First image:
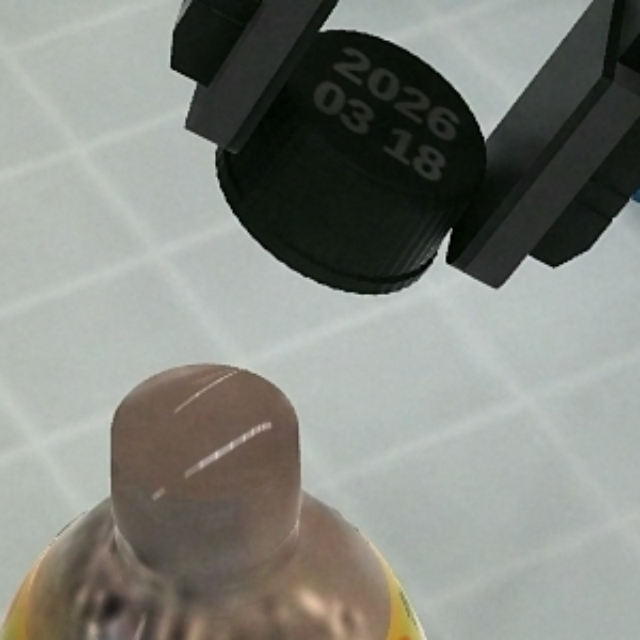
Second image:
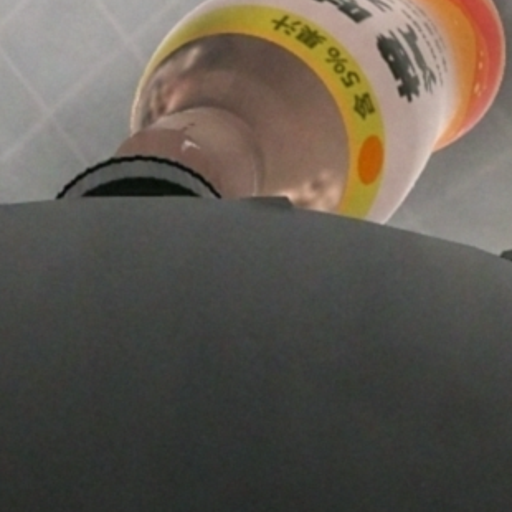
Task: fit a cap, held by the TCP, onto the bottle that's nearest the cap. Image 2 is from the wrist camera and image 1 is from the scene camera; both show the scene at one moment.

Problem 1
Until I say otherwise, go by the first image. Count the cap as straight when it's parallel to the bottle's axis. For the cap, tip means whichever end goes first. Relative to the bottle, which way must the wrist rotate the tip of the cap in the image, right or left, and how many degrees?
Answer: Right, 27.4 degrees
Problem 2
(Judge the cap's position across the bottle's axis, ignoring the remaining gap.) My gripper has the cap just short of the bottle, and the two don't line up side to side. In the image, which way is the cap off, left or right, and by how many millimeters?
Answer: Right, 15.7 mm
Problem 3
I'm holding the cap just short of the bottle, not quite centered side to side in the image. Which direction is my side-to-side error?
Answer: Rightward.
